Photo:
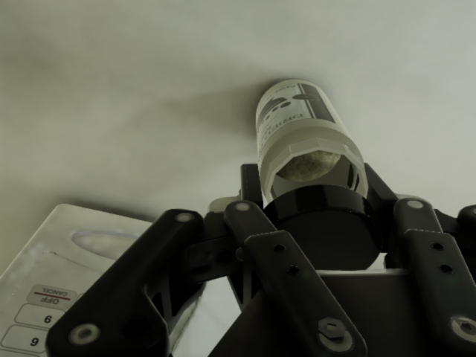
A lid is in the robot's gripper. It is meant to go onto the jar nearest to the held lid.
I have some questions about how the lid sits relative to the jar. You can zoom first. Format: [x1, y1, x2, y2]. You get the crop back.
[220, 110, 430, 320]
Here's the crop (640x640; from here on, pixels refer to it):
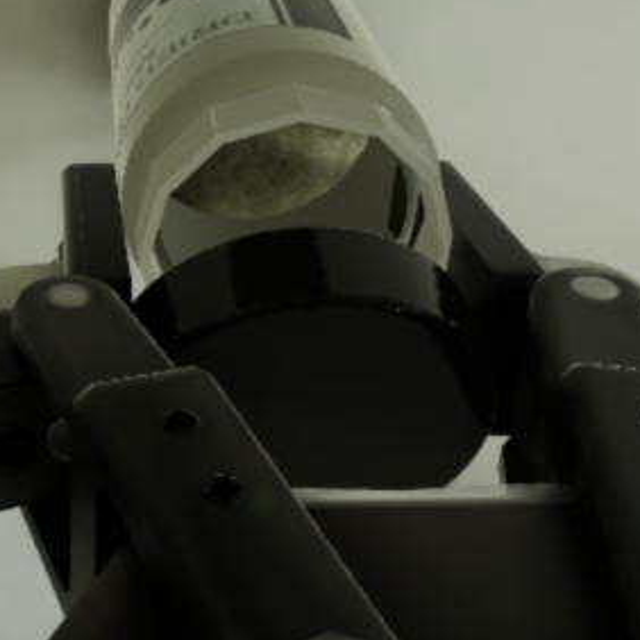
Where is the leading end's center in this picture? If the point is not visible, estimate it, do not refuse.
(286, 359)
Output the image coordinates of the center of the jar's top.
(295, 255)
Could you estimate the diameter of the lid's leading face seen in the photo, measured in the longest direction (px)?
367 px
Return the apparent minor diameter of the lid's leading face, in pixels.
238 px
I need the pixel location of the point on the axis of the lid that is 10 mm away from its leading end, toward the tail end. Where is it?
(300, 423)
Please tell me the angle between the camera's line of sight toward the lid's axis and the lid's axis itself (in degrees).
49°
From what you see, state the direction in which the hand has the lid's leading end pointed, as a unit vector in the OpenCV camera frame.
[-0.02, -0.66, 0.75]
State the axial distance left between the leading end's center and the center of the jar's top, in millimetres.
6.3 mm
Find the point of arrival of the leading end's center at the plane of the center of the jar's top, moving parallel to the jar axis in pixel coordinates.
(279, 330)
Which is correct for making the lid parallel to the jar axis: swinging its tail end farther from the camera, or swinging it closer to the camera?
Closer
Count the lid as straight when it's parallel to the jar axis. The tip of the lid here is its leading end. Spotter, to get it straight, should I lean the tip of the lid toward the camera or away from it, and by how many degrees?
Away from the camera, 13°
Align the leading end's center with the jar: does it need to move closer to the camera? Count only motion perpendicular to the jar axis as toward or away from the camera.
Yes
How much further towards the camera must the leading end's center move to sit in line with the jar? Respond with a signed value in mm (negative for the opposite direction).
+10.3
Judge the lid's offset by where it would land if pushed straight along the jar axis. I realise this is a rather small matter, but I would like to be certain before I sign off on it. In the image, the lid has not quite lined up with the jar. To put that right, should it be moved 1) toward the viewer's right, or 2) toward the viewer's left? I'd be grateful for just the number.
1
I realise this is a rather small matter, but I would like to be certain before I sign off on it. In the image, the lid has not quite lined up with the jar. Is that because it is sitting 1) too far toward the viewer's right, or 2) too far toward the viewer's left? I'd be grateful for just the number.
2
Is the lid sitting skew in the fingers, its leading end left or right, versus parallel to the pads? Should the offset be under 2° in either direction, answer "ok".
ok
